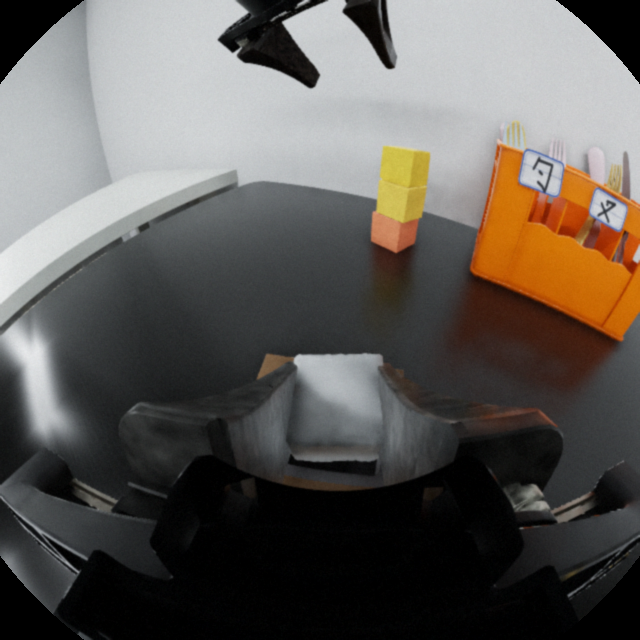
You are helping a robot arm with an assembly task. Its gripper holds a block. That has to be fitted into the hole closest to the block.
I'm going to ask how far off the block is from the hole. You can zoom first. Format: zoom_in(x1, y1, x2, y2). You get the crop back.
zoom_in(230, 320, 450, 540)
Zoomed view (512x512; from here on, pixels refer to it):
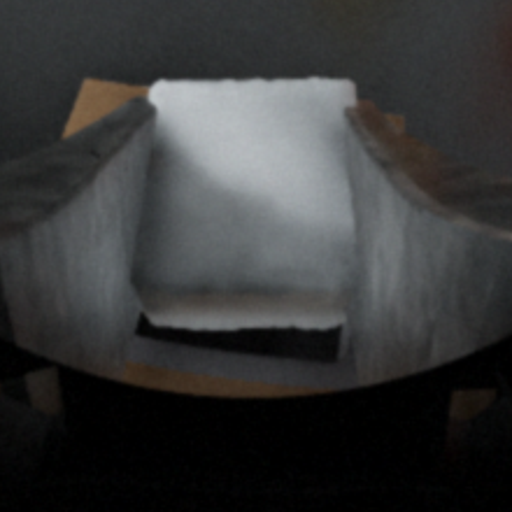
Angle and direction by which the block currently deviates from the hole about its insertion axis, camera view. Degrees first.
8° counterclockwise
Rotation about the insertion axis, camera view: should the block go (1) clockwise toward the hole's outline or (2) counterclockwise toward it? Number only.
1
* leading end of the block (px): [246, 238]
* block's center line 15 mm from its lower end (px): [246, 207]
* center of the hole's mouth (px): [247, 247]
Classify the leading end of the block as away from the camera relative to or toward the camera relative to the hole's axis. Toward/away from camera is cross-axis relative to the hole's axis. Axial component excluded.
away
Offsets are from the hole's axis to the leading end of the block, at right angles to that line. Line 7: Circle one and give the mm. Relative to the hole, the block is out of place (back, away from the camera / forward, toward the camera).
Back, away from the camera, 1 mm
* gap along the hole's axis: 2 mm
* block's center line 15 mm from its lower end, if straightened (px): [248, 198]
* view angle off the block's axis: 19°
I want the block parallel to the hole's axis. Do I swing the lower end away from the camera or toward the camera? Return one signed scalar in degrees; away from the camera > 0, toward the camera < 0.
-6
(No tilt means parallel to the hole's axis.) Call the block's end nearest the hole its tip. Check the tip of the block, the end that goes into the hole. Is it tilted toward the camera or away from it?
Away from it
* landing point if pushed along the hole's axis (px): [246, 242]
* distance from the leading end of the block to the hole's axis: 1 mm
